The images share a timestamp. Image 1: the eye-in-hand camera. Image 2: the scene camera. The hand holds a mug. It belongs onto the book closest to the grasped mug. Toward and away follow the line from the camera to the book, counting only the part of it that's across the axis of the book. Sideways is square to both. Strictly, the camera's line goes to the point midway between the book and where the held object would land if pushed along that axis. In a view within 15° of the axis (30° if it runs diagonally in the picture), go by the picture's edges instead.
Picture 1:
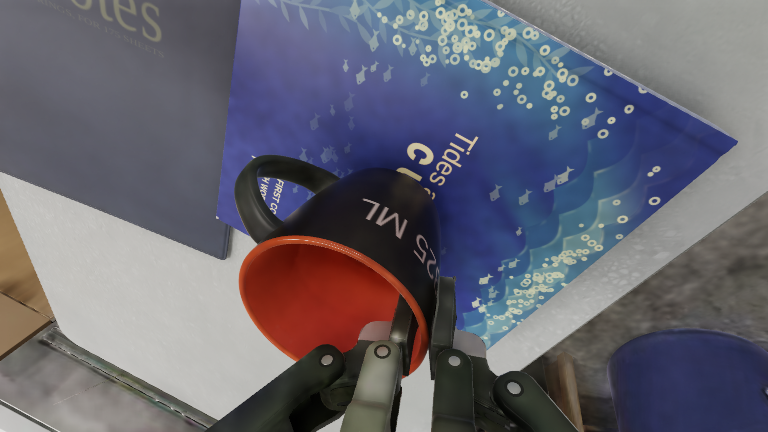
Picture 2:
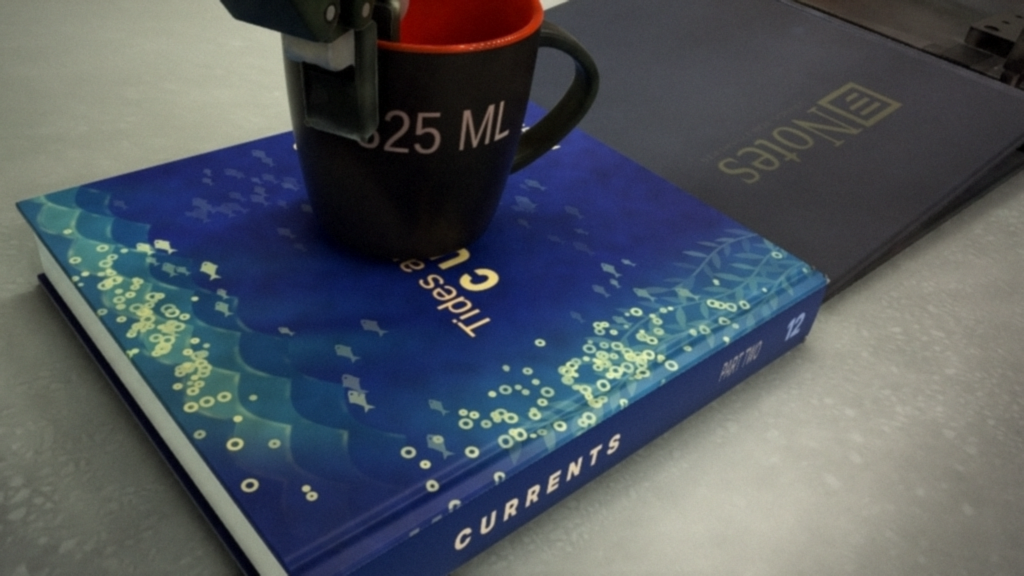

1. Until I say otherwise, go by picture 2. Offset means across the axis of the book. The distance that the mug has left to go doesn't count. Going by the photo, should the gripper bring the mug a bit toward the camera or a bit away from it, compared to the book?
A bit toward the camera, 14.8 mm.
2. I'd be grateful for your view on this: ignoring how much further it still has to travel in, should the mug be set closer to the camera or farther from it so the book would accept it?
closer
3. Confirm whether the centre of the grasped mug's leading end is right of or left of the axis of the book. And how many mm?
11.6 mm left
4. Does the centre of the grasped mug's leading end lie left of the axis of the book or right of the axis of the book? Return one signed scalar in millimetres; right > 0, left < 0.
-11.6
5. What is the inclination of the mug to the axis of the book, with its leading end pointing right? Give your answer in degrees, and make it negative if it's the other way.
-1
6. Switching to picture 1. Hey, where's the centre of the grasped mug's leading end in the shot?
(384, 218)
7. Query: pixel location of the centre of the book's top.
(397, 192)
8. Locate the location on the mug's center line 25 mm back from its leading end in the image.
(371, 241)
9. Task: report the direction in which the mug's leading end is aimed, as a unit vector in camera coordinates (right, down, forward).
[0.29, -0.52, 0.80]
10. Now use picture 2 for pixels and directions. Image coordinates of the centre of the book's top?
(432, 239)
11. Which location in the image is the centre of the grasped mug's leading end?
(403, 207)
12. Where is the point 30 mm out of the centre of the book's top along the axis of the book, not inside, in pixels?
(436, 172)
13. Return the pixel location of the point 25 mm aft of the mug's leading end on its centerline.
(406, 152)
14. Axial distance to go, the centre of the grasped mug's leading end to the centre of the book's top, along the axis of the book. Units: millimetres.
4.6 mm
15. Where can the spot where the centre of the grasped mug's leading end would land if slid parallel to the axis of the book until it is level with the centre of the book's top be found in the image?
(403, 217)
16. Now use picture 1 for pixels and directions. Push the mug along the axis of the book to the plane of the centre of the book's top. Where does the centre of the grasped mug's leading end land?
(386, 214)
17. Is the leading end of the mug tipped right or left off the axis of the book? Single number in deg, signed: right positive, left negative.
0
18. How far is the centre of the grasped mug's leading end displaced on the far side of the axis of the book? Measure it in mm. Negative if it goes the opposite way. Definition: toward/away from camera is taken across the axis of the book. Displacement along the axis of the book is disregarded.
18.8
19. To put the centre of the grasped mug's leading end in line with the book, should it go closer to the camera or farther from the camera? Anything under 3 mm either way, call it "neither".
Closer
